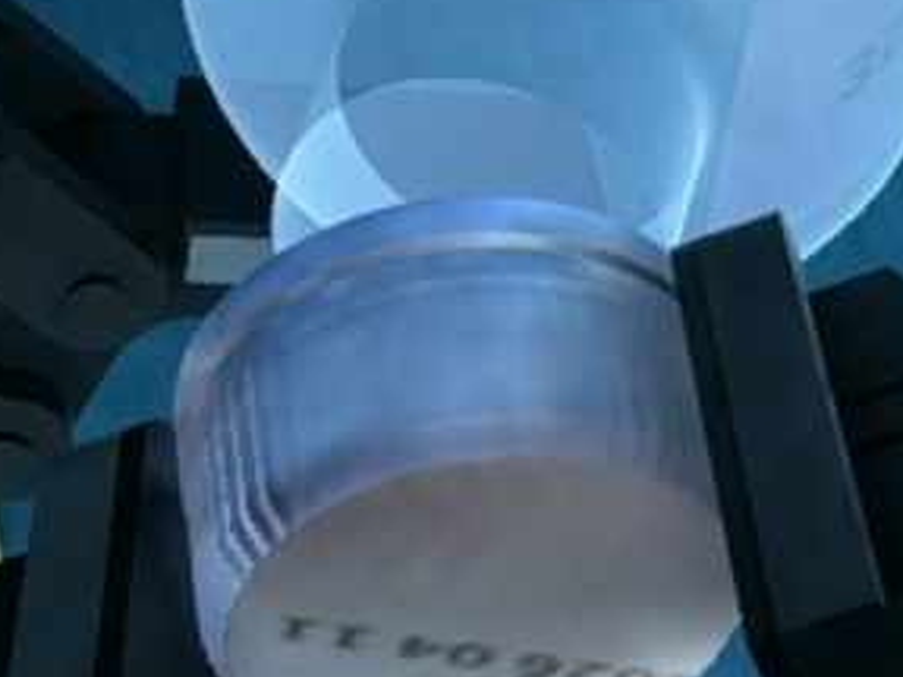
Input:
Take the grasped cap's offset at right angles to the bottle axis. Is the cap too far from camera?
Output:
Yes

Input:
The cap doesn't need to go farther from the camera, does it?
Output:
No, it doesn't.

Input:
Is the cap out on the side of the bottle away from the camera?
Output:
Yes

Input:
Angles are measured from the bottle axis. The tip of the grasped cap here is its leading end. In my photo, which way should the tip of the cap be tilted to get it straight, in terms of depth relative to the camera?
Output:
Away from the camera

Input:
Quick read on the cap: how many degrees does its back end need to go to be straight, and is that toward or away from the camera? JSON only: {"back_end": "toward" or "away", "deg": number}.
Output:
{"back_end": "toward", "deg": 7.1}

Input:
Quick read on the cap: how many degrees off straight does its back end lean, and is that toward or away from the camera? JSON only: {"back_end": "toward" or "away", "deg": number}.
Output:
{"back_end": "away", "deg": 7.1}

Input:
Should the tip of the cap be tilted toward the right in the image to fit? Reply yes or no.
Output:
yes

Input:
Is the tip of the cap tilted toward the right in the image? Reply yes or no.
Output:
no

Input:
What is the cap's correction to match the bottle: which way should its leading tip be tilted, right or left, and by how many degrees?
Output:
Right, 21.1 degrees

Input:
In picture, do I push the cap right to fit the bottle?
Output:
No
